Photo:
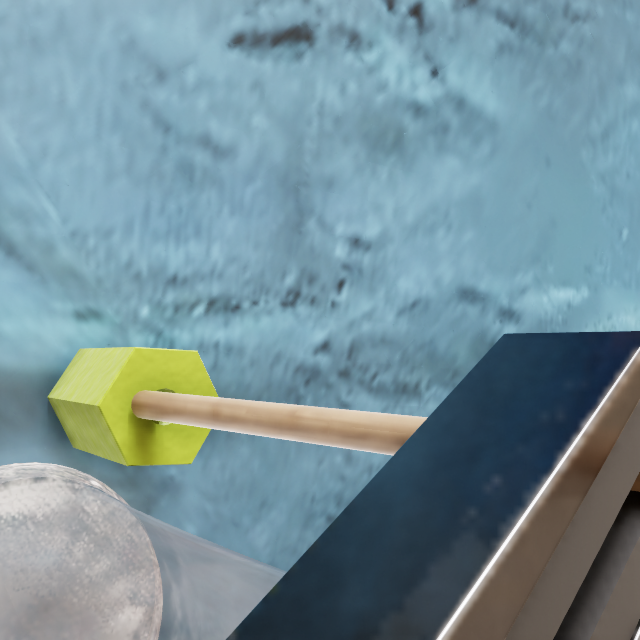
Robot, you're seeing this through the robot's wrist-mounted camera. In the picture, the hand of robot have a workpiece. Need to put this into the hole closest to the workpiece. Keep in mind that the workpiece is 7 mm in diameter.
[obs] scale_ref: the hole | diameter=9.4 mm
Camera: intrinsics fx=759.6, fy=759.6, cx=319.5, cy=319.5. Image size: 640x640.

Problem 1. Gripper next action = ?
Tilt the workpiece's tail end 8 degrees toward the camera, pivoting on its leading end. Move the workpiece 6.1 mm away from the camera. Then push it straight in.
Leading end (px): [142, 404]
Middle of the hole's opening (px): [164, 406]
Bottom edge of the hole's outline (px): [161, 425]
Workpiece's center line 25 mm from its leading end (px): [198, 411]
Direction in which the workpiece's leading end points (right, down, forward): [-0.67, 0.02, 0.74]
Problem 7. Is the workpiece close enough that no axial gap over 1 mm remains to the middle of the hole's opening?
Yes
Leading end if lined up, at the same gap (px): [165, 406]
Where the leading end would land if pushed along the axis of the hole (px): [141, 404]
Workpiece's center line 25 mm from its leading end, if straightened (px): [183, 410]
